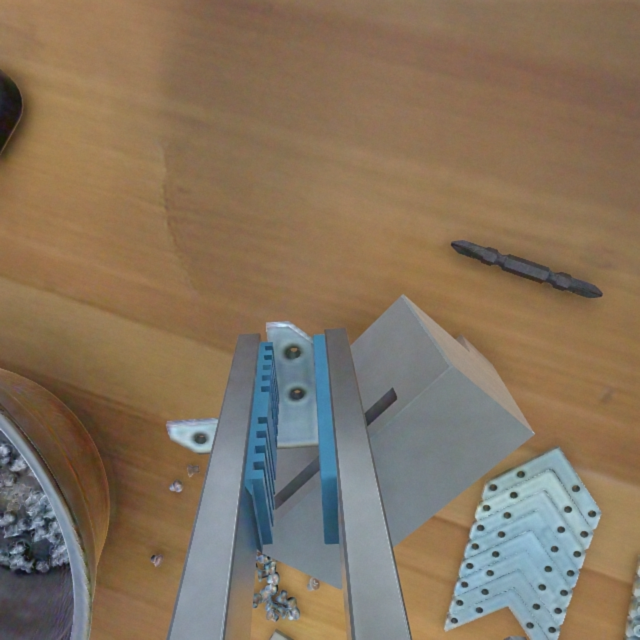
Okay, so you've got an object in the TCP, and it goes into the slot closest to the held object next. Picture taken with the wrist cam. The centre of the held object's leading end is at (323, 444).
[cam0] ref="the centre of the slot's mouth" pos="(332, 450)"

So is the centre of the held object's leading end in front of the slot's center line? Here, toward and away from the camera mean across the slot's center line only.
No
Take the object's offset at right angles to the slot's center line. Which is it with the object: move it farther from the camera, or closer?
Move it closer to the camera, 5 mm.
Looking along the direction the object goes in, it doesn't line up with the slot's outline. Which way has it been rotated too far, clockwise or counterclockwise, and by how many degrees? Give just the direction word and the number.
clockwise 7
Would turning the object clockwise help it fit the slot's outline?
No.
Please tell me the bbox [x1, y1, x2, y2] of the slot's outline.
[274, 386, 398, 510]
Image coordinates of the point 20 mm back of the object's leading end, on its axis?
(273, 413)
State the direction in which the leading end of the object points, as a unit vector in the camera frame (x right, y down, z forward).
[0.73, 0.55, 0.40]
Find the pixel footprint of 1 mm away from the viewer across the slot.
1.9
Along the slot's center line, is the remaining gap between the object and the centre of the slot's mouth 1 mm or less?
Yes
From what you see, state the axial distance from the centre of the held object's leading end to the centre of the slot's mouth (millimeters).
1
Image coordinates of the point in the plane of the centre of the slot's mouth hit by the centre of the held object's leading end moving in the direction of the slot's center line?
(324, 445)
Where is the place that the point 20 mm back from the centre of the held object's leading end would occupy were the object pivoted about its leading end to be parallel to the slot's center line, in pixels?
(273, 413)
